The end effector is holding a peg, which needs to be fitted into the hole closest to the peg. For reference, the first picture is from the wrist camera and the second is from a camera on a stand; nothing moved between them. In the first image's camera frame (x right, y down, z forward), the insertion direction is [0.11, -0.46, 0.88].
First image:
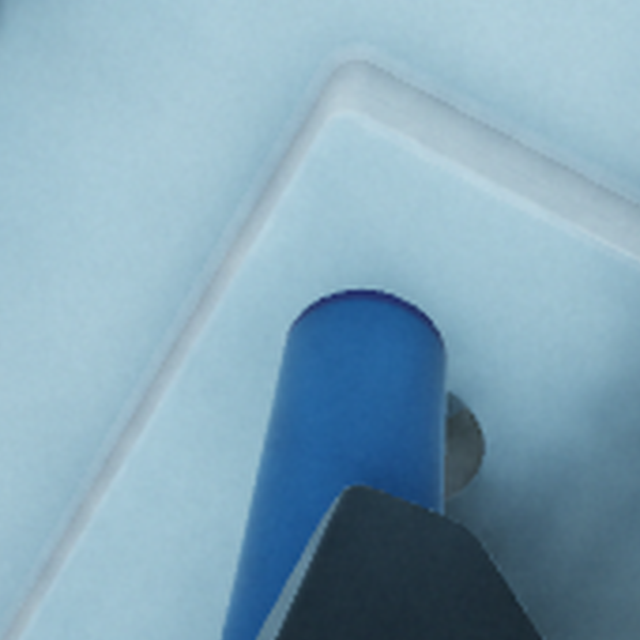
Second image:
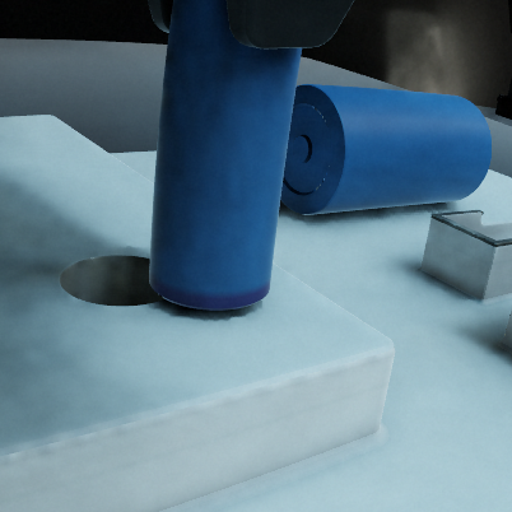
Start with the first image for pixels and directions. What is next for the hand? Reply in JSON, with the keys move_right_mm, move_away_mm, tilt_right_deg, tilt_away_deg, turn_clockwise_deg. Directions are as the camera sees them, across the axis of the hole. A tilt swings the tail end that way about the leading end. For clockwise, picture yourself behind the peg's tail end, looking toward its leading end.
{"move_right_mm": 4.4, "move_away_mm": 11.8, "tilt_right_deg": 0, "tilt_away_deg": -1, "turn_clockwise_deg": 0}
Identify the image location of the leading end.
[365, 355]
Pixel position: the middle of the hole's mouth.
[401, 446]
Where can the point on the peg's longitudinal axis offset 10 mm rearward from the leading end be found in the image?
[357, 418]
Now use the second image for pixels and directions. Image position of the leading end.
[209, 285]
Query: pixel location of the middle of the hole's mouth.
[121, 277]
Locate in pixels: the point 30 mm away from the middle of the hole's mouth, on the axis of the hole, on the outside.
[136, 52]
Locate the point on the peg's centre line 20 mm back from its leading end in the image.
[223, 135]
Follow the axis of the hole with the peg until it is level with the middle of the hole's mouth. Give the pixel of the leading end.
[208, 293]
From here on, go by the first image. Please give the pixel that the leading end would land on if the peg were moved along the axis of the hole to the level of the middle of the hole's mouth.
[366, 348]
